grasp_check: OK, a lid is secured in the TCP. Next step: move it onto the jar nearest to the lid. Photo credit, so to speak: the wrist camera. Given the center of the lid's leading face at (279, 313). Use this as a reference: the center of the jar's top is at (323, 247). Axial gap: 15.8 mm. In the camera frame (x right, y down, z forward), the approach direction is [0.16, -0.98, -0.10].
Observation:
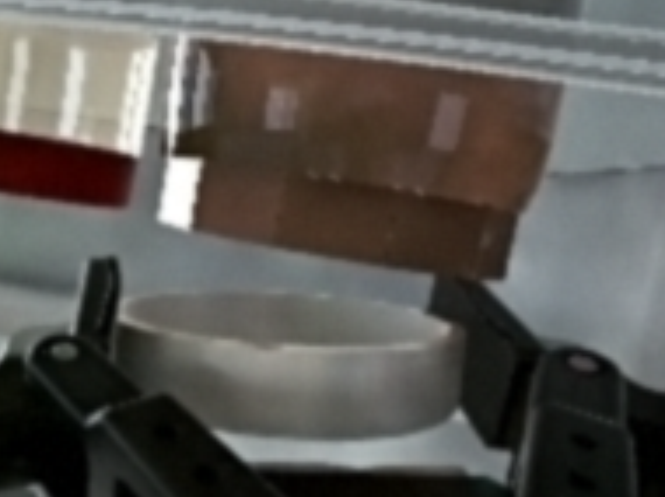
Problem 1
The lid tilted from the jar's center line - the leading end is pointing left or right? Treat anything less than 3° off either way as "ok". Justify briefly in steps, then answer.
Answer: Leading end at (279, 313)
10 mm back along its center line: (276, 359)
If it were straight, that would be at (270, 358)
The difference has a component of 6.0 px right
At about 4.72 px/mm, that's 6.0 / 4.72 = 1.3 mm
Its rear end leans asin(1.3 / 10) = 7° that way, so its leading end points left
Answer: Left

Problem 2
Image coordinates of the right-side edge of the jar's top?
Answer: (498, 277)

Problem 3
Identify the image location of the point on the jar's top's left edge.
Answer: (162, 219)

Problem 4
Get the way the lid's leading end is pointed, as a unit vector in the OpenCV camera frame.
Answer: [0.03, -1.00, -0.09]

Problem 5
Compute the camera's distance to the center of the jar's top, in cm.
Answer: 15.1 cm

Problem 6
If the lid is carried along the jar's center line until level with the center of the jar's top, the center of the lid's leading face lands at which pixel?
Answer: (292, 240)
